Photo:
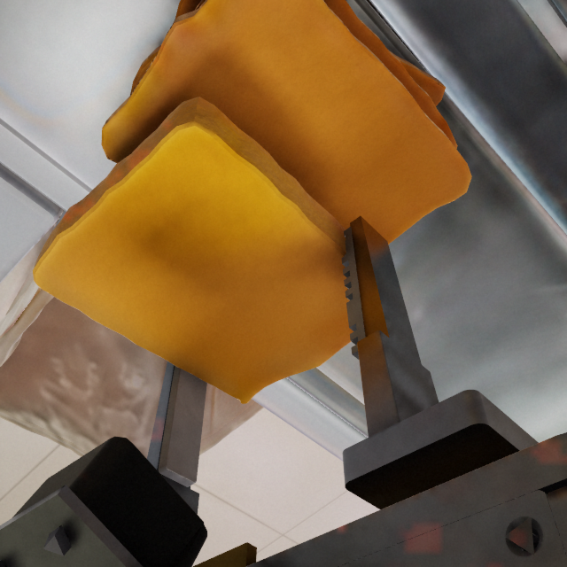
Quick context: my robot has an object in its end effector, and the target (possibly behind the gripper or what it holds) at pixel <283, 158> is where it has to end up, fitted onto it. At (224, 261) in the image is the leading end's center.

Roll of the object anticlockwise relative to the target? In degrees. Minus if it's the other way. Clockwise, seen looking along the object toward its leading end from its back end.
0
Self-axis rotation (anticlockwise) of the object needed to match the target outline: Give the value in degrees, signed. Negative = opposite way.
0
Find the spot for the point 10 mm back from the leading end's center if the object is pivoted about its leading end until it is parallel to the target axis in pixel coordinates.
(223, 280)
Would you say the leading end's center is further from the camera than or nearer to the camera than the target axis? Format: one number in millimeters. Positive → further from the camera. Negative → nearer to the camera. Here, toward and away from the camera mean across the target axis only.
24
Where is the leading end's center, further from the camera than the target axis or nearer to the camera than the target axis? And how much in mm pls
24 mm further
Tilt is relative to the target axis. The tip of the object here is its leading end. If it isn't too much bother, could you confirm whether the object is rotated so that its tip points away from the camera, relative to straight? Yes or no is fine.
No
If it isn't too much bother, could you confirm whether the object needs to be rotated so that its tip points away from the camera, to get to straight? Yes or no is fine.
Yes
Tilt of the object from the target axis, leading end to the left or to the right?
Right
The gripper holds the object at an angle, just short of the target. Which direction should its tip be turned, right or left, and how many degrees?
Left, 2 degrees
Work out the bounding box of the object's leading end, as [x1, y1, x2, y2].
[30, 84, 406, 379]
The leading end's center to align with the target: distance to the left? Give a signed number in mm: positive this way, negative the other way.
-17
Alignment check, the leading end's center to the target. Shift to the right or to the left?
Right
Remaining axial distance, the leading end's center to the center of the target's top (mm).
16 mm
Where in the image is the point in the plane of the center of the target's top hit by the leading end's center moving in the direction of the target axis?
(226, 235)
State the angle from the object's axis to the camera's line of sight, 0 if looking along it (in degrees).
41
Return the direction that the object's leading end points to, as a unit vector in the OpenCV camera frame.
[-0.01, -0.68, 0.73]
